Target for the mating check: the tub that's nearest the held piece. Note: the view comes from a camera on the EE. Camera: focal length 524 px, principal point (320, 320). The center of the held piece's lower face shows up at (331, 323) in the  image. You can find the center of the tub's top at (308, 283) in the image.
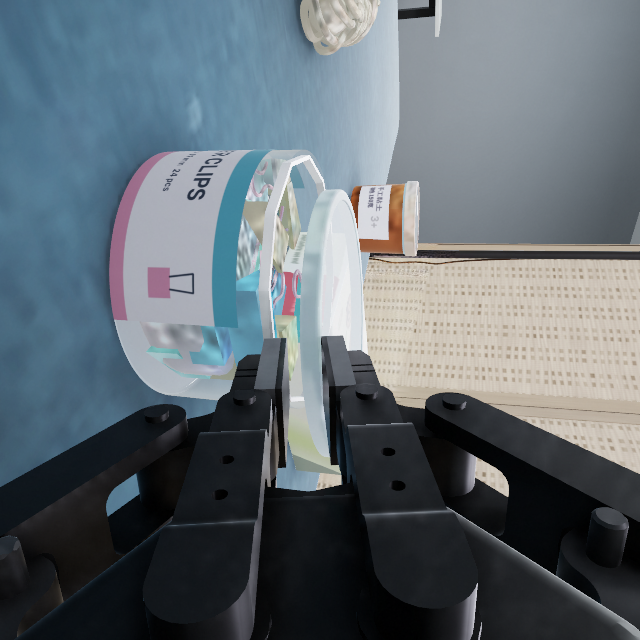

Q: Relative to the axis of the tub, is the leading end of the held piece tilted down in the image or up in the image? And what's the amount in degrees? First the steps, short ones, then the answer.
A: Leading end at (331, 323)
10 mm back along its center line: (357, 323)
If it were straight, that would be at (356, 324)
The difference has a component of 0.9 px up in the image
At about 2.56 px/mm, that's 0.9 / 2.56 = 0.4 mm
Its tail end leans asin(0.4 / 10) = 2° that way, so its leading end points down in the image
Final answer: down, 2°

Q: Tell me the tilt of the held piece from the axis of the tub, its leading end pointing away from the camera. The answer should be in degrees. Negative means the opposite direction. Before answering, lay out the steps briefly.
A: If it were straight, the held piece would be seen about 78° from end-on
It's seen about 79° from end-on
Its tail end leans 79 - 78 = 1° farther from the camera, so its leading end points closer to the camera
Final answer: -1

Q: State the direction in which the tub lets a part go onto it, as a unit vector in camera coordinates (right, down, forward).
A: [-0.97, -0.04, 0.23]

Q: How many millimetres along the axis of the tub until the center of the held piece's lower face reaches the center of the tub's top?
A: 8.9 mm

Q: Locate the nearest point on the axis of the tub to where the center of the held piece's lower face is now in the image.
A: (331, 284)

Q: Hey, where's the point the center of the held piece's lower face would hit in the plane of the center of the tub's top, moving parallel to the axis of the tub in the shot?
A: (310, 322)
